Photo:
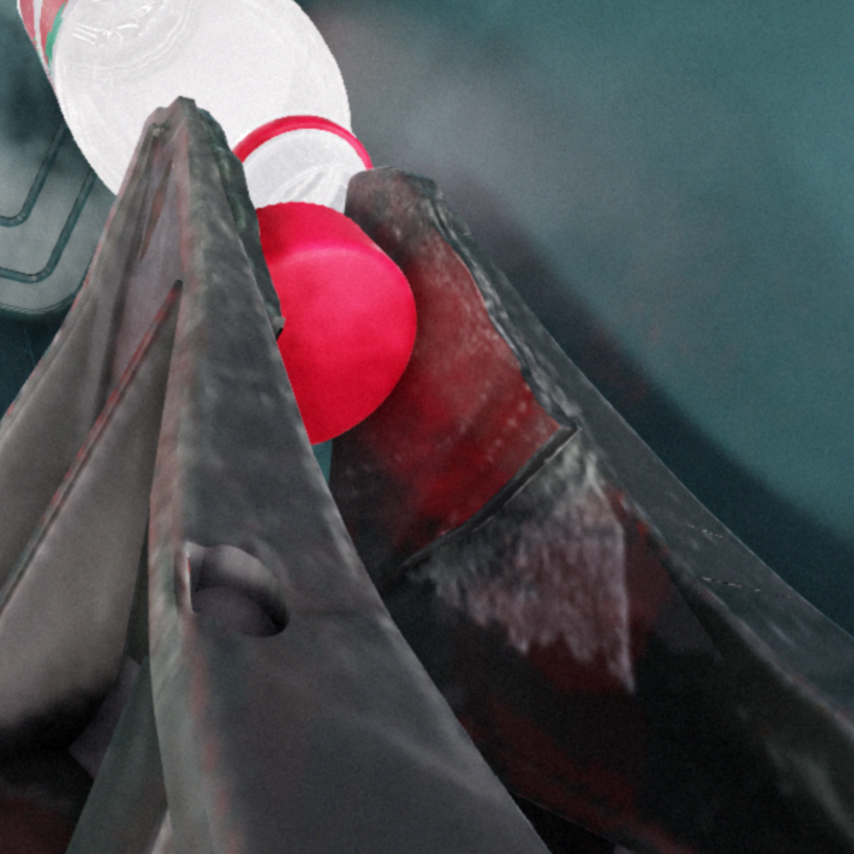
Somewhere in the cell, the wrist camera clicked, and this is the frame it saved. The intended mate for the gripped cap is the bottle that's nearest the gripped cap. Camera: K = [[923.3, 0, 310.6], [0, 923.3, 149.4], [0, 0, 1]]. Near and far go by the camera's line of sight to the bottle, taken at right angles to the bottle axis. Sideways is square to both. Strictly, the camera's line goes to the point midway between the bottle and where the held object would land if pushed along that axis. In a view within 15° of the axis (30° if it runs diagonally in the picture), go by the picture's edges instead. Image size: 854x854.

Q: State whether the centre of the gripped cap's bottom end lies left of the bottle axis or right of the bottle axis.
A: Left
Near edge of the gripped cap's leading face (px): [216, 230]
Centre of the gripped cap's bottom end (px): [279, 303]
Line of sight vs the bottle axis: 34.6 degrees
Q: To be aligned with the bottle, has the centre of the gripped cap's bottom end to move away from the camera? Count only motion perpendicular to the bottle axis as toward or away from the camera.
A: Yes
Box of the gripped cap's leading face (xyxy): [170, 200, 378, 399]
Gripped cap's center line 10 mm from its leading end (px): [305, 338]
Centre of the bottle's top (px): [324, 229]
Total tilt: 1.3 degrees
